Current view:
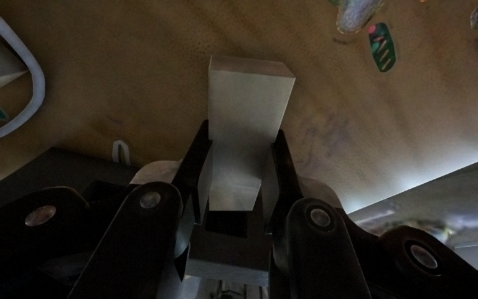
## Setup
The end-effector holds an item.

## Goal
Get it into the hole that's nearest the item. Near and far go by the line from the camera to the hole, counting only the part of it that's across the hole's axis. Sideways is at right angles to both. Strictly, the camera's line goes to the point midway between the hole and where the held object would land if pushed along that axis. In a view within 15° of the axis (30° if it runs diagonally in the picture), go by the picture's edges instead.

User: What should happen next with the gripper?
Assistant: Tilt the item's tail end 10° right and 8° away from the camera, pivoting on its leading end. Twist it 7° clockwise, as seen from its tail end. Move the item 4 mm right and 2 mm toward the camera. Then push it straight in.
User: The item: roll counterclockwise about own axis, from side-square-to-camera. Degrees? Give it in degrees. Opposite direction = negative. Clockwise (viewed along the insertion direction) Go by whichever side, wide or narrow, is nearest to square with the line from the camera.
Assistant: 9
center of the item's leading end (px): (230, 199)
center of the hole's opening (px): (227, 221)
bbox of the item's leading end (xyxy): [209, 189, 252, 211]
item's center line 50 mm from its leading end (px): (240, 130)
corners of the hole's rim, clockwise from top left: (209, 205), (247, 213), (247, 238), (204, 230)
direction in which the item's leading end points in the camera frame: [-0.11, 0.74, 0.66]
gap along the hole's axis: 18 mm
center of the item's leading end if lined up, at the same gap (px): (235, 205)
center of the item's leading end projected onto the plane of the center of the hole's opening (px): (222, 215)
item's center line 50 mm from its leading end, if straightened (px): (264, 131)
